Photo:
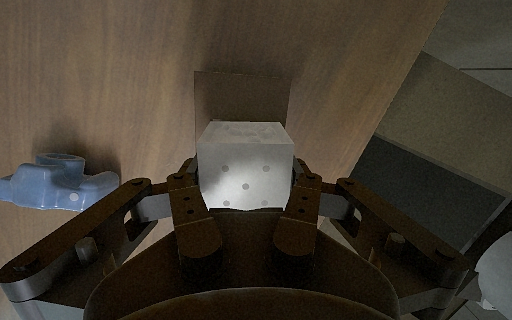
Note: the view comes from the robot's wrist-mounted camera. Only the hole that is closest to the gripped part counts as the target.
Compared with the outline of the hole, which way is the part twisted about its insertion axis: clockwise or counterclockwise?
It's twisted counterclockwise.
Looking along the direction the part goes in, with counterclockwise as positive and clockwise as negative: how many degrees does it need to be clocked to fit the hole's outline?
-3°
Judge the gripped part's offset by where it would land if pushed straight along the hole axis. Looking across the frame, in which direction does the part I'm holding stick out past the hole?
To the right.
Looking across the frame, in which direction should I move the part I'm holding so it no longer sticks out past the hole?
To the left.
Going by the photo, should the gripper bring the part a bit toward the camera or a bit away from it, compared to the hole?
A bit away from the camera, 5 mm.
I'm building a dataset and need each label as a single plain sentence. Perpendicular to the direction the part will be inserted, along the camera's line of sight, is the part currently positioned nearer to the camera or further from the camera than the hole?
It is positioned nearer to the camera.
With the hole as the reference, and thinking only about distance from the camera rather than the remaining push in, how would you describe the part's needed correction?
Further from the camera
